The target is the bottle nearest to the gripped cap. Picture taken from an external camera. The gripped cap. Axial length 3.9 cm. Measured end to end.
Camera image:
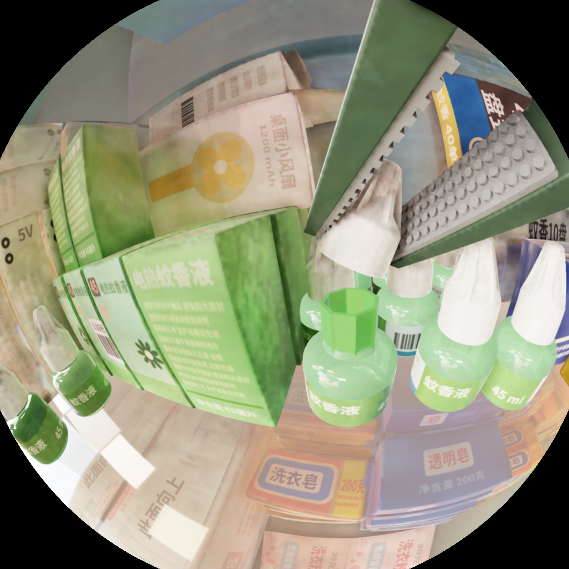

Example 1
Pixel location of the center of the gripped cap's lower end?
[351, 261]
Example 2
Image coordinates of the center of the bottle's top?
[350, 300]
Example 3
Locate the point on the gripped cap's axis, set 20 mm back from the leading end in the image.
[372, 211]
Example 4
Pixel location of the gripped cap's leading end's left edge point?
[318, 247]
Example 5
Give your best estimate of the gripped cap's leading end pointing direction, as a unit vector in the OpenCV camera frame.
[-0.30, 0.86, 0.41]
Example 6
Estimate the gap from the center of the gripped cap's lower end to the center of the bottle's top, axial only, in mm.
11.1 mm
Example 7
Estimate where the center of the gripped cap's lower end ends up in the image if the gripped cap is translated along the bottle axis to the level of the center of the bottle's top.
[352, 288]
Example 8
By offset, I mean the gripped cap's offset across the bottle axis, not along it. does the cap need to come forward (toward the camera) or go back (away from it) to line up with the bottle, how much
forward, 9.6 mm
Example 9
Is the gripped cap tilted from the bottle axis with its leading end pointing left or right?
Left
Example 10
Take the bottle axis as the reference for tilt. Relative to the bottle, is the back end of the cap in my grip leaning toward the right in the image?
Yes
